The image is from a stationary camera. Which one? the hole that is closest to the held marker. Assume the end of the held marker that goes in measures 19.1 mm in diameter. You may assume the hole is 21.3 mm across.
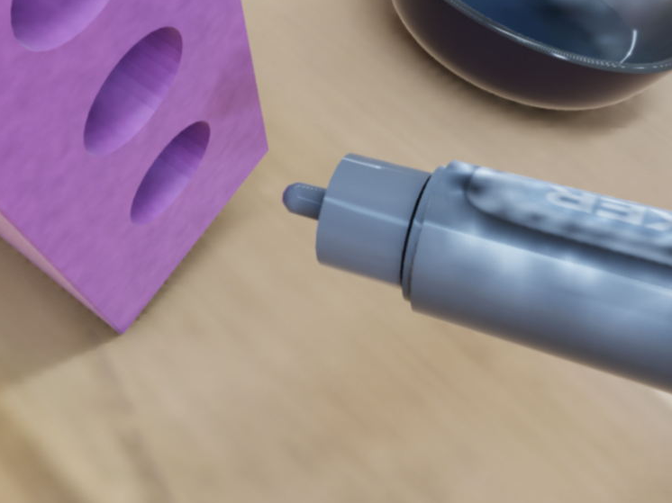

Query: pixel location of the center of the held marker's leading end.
(283, 194)

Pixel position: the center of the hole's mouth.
(134, 92)

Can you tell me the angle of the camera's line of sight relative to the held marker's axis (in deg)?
72

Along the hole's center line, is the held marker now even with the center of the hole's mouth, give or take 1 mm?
no

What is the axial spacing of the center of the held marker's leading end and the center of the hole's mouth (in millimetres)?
25.4

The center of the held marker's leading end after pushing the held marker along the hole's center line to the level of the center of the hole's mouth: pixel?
(134, 92)

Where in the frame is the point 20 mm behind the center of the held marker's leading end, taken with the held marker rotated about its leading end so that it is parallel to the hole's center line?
(418, 286)

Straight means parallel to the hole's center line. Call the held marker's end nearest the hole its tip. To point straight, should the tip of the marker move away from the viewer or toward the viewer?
toward

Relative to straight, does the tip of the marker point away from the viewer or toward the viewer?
away

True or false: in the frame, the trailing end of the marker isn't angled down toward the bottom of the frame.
True

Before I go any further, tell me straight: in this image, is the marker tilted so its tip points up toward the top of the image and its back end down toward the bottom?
No
